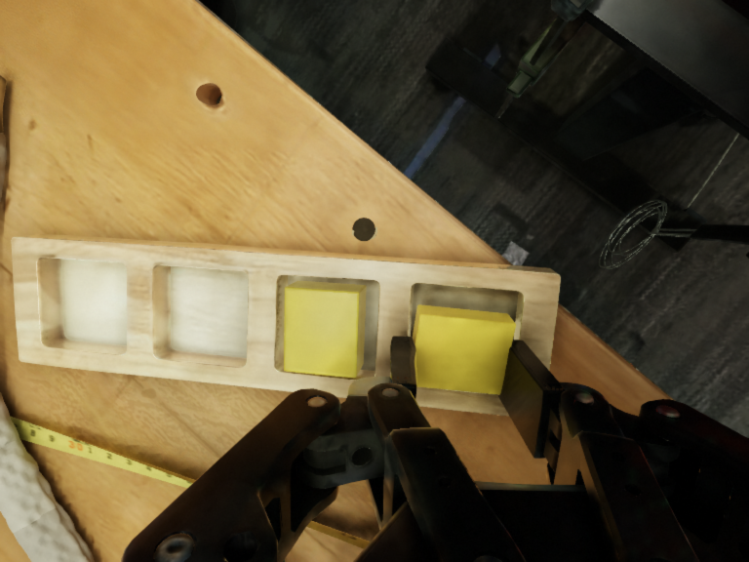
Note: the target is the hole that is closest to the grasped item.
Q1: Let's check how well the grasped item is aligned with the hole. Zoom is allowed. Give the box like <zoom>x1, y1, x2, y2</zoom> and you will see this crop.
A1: <zoom>360, 240, 570, 450</zoom>
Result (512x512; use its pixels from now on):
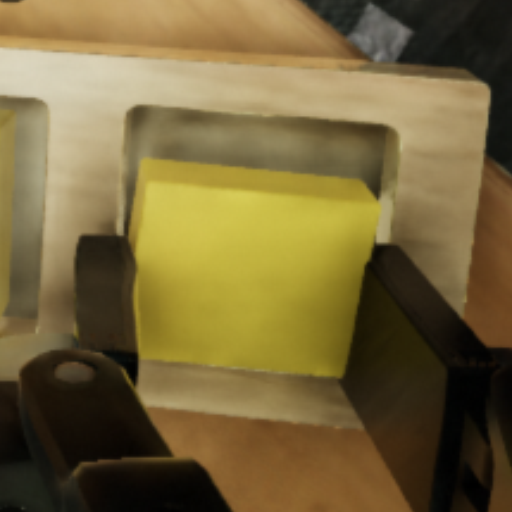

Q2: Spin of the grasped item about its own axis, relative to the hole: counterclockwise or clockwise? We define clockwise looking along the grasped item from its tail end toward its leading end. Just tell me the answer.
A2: clockwise

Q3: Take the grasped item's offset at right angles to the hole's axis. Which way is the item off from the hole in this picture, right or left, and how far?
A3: Left, 2.1 mm

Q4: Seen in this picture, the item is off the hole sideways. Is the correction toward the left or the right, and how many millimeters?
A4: Toward the right, 2.1 mm

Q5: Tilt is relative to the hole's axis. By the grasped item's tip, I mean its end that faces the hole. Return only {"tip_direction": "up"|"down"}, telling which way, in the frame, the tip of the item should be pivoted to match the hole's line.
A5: {"tip_direction": "down"}

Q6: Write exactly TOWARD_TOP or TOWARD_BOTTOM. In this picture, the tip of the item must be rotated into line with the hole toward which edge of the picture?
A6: TOWARD_BOTTOM

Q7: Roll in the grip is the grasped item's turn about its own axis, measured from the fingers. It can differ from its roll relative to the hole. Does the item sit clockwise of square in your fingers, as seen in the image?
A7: Yes

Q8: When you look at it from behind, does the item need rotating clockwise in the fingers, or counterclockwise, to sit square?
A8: counterclockwise

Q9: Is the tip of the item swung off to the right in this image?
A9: No.

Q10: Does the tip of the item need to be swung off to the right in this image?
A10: Yes.

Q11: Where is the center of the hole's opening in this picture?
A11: (250, 242)

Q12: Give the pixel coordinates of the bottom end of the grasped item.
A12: (235, 252)

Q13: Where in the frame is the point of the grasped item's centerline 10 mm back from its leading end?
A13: (247, 281)

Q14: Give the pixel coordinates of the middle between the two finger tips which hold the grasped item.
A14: (231, 291)

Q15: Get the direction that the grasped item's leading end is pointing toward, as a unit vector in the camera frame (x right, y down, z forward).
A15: [0.00, -0.27, 0.96]

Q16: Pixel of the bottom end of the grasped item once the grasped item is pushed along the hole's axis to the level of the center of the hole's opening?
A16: (235, 245)

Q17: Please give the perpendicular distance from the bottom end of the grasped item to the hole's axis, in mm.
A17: 2.2
